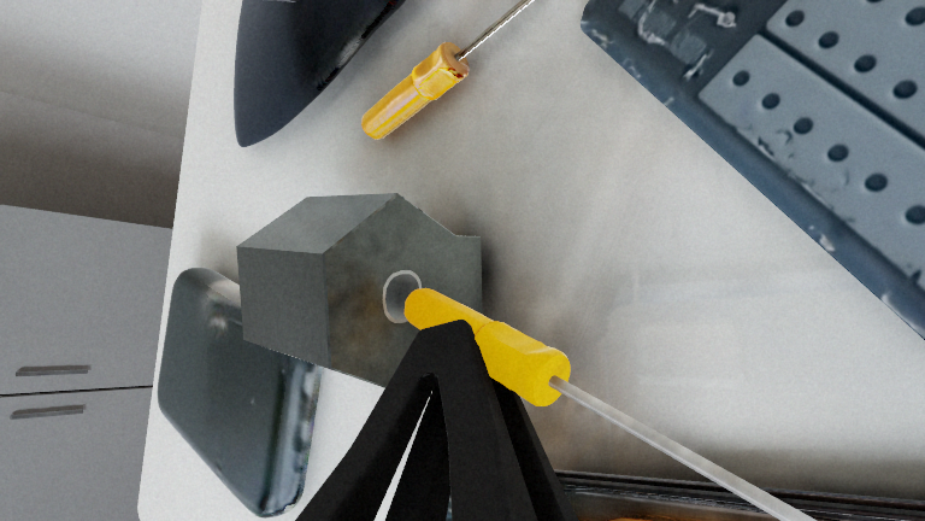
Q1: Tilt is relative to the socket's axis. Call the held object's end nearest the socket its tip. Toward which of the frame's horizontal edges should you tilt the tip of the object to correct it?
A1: Toward the bottom edge

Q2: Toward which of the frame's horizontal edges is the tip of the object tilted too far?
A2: Toward the top edge

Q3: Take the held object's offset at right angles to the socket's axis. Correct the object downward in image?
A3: No

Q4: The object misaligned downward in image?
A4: Yes

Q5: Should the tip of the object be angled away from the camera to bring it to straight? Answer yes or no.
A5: no
